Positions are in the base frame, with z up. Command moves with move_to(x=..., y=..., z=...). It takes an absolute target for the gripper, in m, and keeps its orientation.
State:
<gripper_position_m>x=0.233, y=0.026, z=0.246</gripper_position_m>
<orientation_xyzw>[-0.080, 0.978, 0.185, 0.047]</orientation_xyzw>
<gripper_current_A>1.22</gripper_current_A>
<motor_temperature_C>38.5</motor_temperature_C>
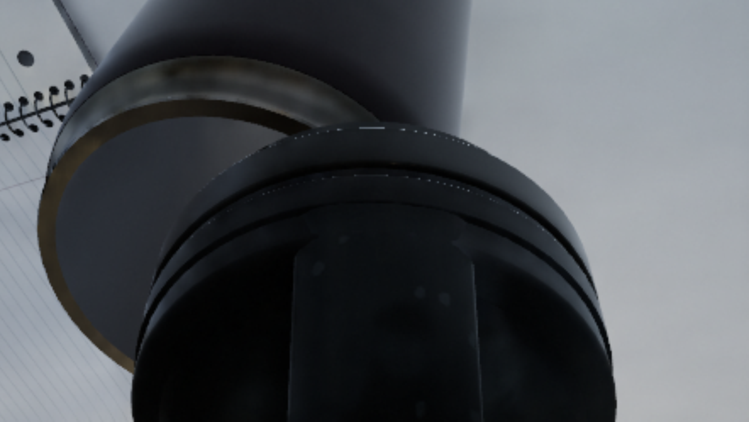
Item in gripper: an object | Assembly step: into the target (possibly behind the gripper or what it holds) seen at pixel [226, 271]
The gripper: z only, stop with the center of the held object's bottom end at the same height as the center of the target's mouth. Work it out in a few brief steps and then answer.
Now at x=0.233, y=0.026, z=0.246
Move by x=0.000, y=0.000, z=-0.006
x: 0.233 + 0.000 = 0.233
y: 0.026 + 0.000 = 0.026
z: 0.246 - 0.006 = 0.240
=> move_to(x=0.233, y=0.026, z=0.240)

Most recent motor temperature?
38.5 C
